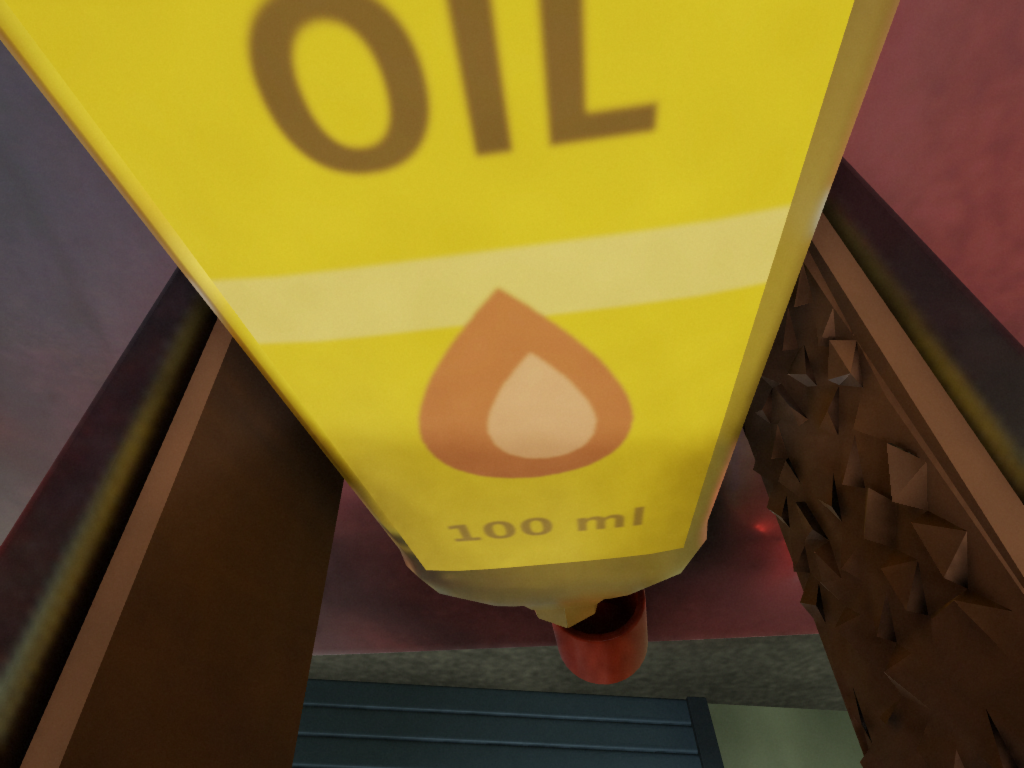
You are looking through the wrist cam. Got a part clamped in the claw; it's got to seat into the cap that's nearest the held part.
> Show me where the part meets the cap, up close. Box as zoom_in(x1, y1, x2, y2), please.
zoom_in(410, 340, 790, 720)
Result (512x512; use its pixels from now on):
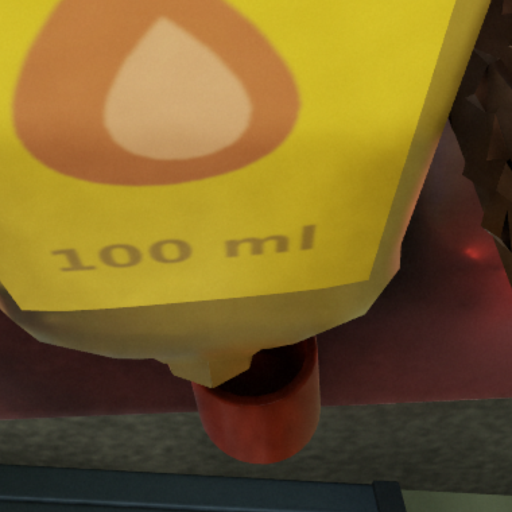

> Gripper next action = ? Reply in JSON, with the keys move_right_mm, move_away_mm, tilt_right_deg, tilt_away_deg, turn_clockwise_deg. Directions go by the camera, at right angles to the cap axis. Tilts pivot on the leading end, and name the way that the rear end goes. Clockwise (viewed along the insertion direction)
{"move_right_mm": 6.1, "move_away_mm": -0.2, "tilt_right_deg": -1, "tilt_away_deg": 16, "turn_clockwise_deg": 0}
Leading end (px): (207, 333)
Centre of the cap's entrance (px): (249, 343)
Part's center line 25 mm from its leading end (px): (196, 272)
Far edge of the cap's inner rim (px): (240, 295)
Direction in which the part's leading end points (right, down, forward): [0.13, 0.59, 0.80]
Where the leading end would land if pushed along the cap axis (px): (210, 348)
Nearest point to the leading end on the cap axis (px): (247, 328)
